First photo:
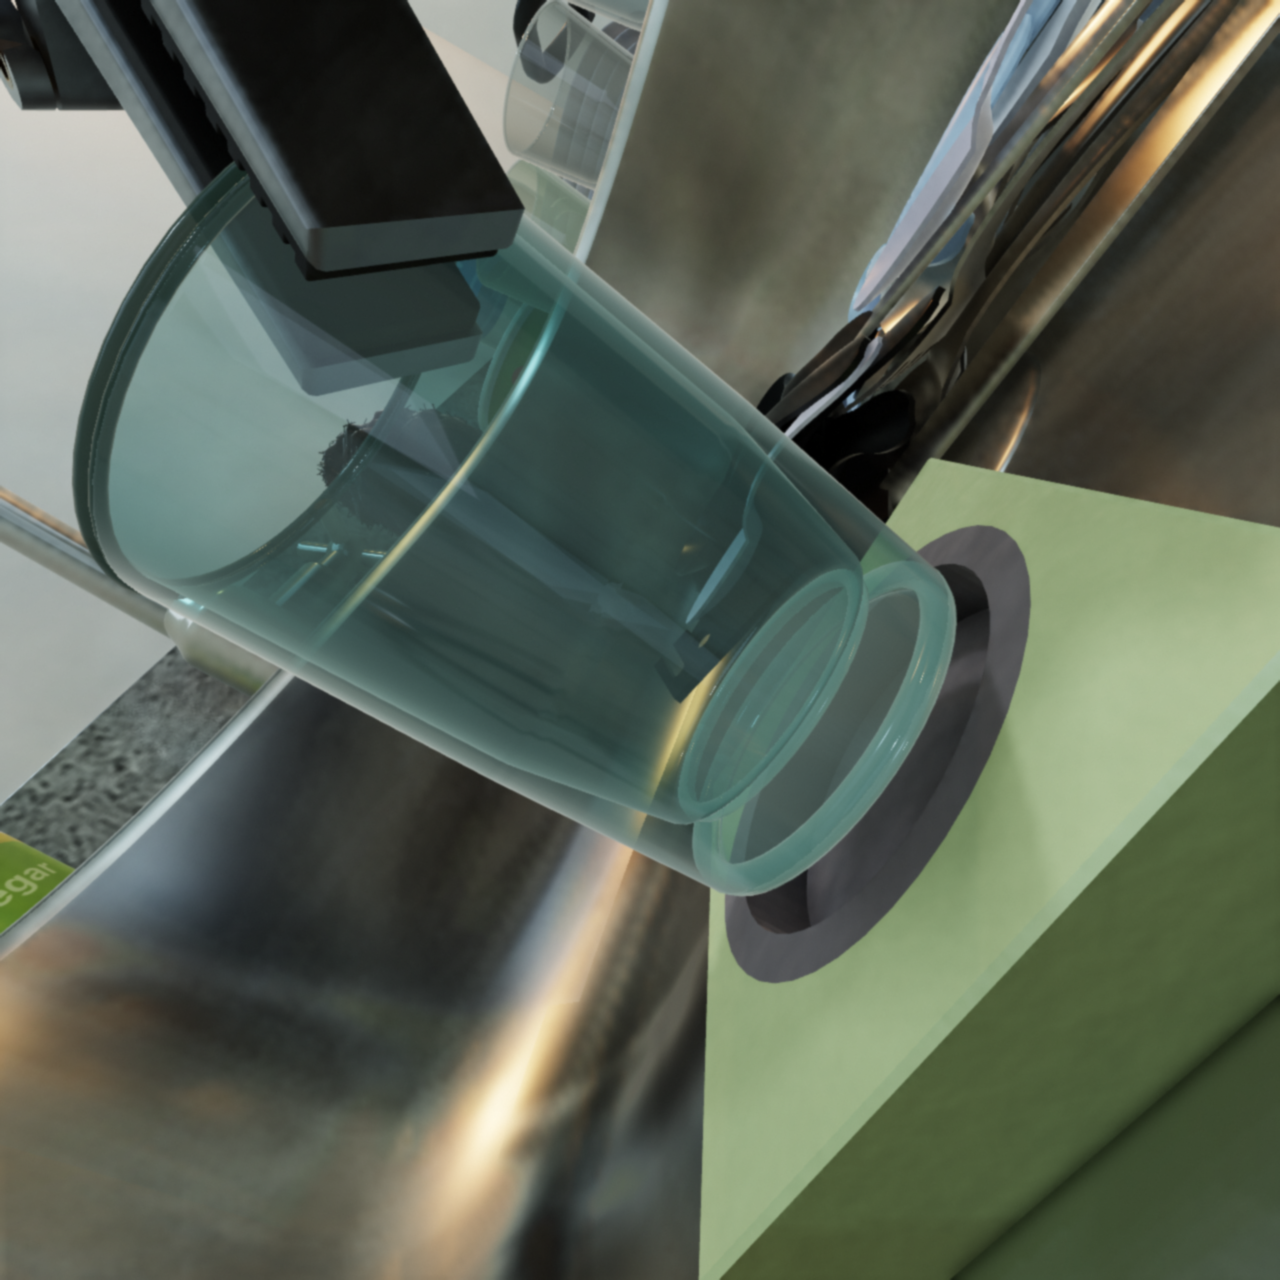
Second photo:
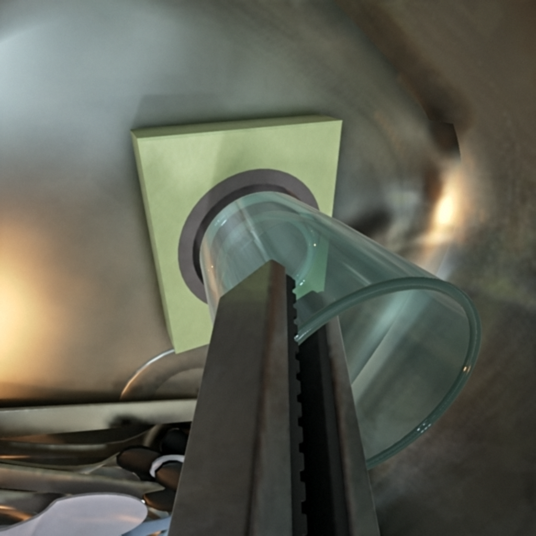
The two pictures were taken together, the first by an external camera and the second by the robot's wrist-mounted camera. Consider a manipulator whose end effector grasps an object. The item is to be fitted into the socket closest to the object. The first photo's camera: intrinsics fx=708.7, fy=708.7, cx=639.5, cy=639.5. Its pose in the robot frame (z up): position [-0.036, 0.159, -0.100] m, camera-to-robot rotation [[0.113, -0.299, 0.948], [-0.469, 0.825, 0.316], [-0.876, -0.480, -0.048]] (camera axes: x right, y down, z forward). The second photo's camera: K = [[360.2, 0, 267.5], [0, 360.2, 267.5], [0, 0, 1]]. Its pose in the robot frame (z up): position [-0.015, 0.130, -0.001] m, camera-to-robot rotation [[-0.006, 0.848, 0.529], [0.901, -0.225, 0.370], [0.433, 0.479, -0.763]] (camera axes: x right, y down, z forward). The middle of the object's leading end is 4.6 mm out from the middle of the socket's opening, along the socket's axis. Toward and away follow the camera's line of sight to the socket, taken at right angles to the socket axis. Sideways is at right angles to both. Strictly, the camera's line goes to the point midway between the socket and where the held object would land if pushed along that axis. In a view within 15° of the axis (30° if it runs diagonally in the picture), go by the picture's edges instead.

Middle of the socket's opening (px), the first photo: (846, 739)
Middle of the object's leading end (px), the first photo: (819, 728)
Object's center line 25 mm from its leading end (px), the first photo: (687, 639)
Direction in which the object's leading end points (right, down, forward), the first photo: [0.83, 0.55, 0.11]
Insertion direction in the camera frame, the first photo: [0.88, 0.48, 0.05]
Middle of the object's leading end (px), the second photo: (260, 250)
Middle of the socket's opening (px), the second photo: (255, 246)
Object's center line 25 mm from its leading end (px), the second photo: (279, 275)
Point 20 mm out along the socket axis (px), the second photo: (273, 265)
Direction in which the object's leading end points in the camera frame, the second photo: [-0.34, -0.47, 0.81]
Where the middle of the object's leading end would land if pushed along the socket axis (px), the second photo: (256, 246)
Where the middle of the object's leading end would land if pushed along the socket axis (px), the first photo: (844, 741)

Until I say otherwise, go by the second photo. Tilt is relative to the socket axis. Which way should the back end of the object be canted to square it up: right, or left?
It should be canted right.

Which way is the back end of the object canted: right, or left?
It's canted left.

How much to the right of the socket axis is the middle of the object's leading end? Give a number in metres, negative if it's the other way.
0.000

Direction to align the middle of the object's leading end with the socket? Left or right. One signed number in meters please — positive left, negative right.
0.000

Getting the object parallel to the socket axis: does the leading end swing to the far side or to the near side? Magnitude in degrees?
Near side, 5°

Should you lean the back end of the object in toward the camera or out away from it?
away
